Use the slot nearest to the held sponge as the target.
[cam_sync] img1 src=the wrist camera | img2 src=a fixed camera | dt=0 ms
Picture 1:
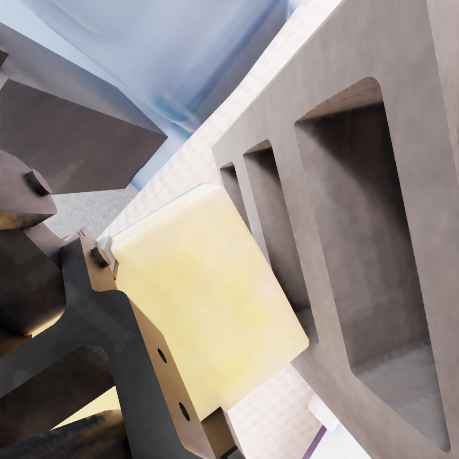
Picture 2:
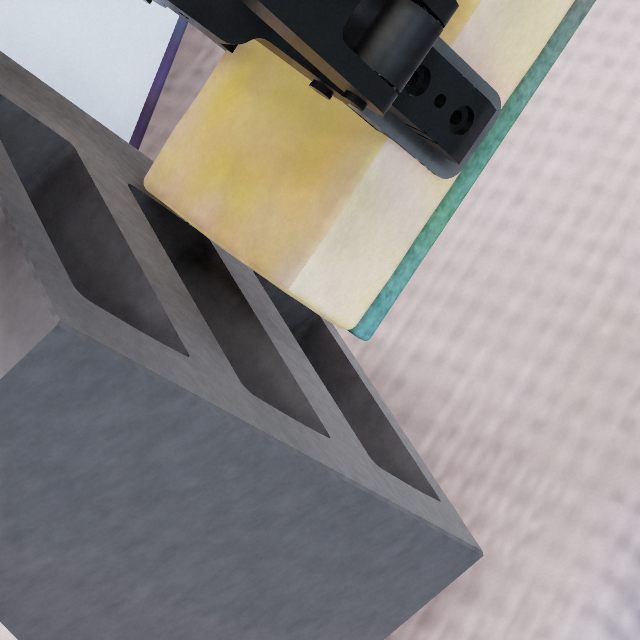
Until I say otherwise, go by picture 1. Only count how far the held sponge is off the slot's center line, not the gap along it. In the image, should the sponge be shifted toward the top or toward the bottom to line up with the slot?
Toward the top
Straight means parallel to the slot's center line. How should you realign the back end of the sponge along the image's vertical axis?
Tilt it up
